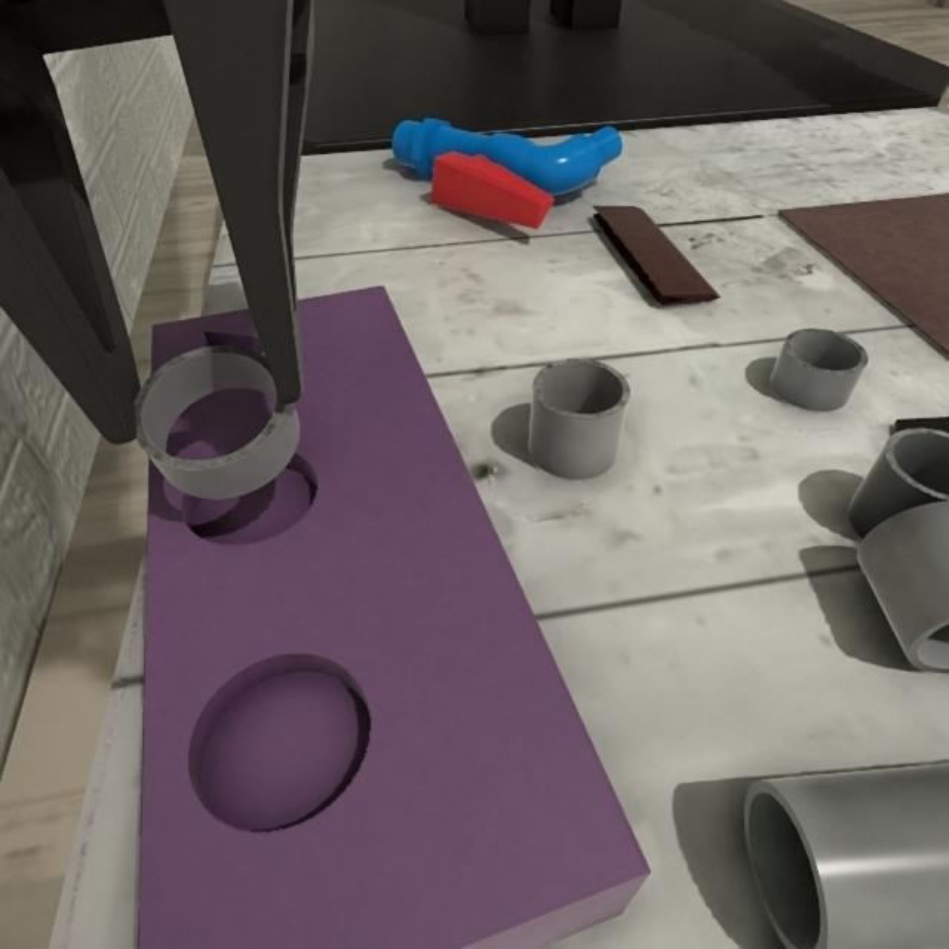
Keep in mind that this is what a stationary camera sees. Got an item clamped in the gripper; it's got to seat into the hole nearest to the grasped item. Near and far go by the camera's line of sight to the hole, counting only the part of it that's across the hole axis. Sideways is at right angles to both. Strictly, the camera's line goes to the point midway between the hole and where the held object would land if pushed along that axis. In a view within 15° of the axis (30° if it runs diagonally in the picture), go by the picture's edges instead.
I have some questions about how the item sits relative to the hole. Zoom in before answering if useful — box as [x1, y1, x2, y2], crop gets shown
[130, 340, 400, 610]
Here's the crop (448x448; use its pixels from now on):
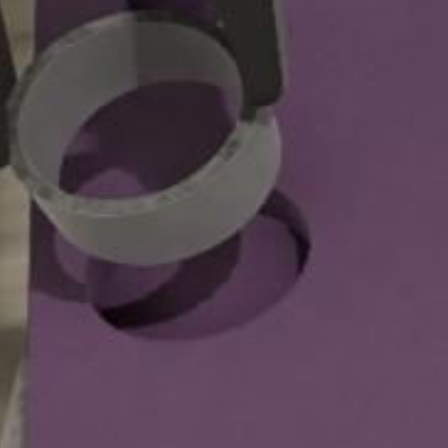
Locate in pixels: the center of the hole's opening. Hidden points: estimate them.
[199, 254]
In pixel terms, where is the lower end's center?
[163, 161]
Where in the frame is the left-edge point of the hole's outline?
[86, 292]
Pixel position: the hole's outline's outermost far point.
[173, 186]
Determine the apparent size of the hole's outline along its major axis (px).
231
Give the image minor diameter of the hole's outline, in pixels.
153
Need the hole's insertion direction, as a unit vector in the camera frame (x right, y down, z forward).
[0.01, 0.70, 0.72]
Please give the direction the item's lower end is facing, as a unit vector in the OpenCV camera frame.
[-0.01, 0.50, 0.87]
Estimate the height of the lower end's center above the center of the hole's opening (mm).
16
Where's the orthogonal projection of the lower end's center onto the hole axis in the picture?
[164, 161]
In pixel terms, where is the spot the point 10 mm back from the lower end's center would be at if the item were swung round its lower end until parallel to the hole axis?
[138, 94]
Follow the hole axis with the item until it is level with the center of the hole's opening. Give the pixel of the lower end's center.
[198, 254]
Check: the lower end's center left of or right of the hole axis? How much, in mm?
0 mm
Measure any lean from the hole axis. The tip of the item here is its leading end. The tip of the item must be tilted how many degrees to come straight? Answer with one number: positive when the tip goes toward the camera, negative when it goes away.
+13.4°
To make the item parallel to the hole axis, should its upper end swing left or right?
Right
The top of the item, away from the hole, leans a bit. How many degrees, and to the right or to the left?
5.7° to the left
